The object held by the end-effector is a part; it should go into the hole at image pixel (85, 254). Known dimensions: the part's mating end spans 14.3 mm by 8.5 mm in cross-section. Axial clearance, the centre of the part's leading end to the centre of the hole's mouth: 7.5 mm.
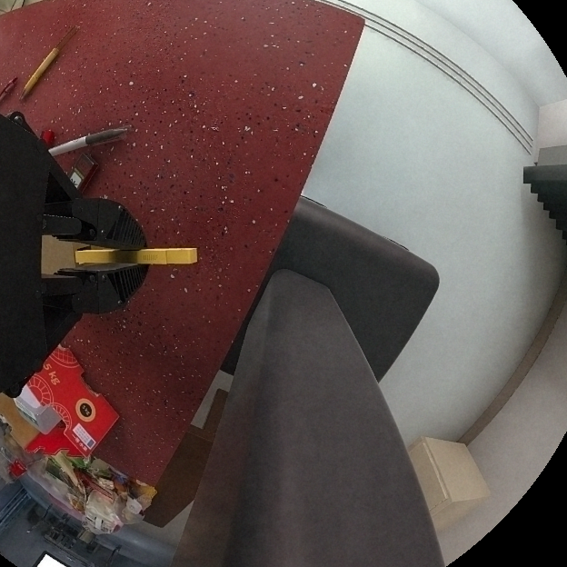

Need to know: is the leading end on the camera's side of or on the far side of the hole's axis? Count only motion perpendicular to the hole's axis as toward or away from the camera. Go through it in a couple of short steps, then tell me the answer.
Leading end at (81, 256), hole at (85, 254)
Gap along the axis ≈ 7.5 mm
Pushed straight in, it lands at (75, 256)
Its miss has a component of 9.8 px towards the camera
Scale that way ≈ 0.77 px/mm
Offset = 9.8 / 0.77 = 12.7 mm
Final answer: camera's side
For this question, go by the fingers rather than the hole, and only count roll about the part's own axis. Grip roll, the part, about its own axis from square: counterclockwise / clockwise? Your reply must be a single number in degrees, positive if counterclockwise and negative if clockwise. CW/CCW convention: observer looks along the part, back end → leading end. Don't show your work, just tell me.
7
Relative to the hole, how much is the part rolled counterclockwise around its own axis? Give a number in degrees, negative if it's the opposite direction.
-5
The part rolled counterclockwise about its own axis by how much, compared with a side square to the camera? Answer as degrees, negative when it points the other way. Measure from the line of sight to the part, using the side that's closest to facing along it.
6
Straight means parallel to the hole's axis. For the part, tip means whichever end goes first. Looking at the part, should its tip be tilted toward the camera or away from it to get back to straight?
toward
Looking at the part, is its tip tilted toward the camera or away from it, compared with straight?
away
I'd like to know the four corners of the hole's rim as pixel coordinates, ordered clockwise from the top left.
(76, 249), (90, 245), (92, 259), (79, 264)
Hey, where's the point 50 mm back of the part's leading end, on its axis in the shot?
(126, 256)
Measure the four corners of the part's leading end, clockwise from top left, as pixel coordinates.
(74, 251), (87, 250), (88, 260), (75, 262)
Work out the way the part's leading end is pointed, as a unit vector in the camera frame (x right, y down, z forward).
[-0.96, 0.00, 0.28]
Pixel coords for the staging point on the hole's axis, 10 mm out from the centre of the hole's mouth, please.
(93, 254)
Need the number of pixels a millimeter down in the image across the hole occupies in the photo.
1.2
